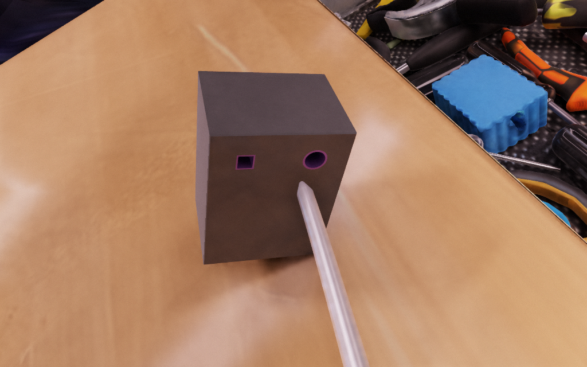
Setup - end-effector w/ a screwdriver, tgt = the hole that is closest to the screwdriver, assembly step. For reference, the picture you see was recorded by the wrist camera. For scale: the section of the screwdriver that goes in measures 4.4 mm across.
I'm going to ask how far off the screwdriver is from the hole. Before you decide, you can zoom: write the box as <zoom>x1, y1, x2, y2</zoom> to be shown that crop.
<zoom>190, 130, 370, 310</zoom>
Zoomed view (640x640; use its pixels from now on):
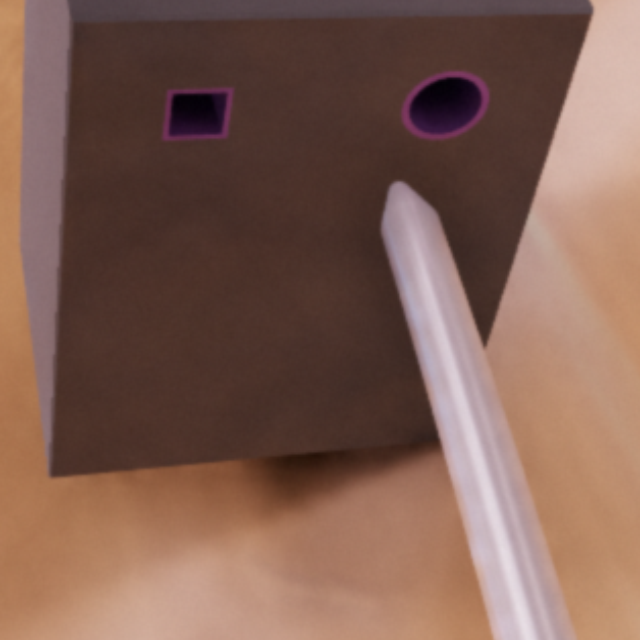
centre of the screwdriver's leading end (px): x=398, y=189
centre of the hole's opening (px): x=445, y=106
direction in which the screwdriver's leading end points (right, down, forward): [-0.17, -0.60, 0.78]
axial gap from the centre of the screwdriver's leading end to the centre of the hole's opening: 11 mm
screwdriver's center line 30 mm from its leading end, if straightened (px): x=518, y=516
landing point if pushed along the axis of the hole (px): x=365, y=98
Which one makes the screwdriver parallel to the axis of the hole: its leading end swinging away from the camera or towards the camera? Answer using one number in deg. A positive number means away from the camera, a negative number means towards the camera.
-8.2
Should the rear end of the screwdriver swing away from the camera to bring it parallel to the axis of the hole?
yes
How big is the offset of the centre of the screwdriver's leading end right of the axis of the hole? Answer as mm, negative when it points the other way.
-6
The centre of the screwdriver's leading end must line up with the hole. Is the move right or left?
right
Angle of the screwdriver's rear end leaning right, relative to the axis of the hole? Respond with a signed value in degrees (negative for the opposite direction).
-1.6
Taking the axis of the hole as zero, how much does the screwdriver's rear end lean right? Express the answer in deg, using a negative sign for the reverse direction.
-1.6
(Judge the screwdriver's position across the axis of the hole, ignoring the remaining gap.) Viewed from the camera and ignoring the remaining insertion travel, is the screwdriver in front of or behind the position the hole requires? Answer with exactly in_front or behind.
in_front
